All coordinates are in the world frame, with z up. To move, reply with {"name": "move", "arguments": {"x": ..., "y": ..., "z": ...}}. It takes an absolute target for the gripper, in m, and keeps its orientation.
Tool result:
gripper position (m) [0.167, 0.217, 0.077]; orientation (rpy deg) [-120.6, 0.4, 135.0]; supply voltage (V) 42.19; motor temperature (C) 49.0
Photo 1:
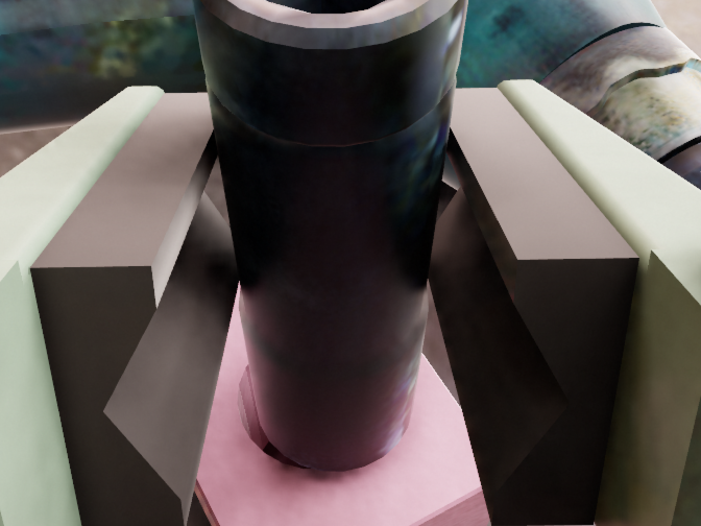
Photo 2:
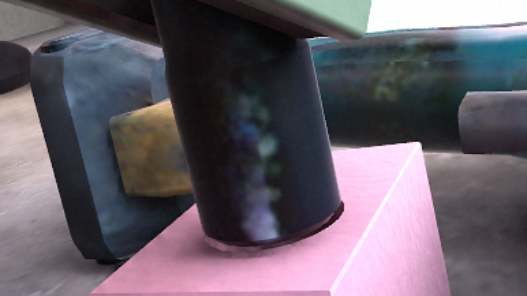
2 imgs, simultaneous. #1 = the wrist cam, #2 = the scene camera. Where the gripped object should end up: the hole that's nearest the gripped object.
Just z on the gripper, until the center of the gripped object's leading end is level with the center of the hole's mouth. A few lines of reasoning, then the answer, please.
Now at [0.167, 0.217, 0.077]
Move by [0.000, 0.000, -0.001]
x: 0.167 + 0.000 = 0.167
y: 0.217 + 0.000 = 0.217
z: 0.077 - 0.001 = 0.076
So: {"name": "move", "arguments": {"x": 0.167, "y": 0.217, "z": 0.076}}
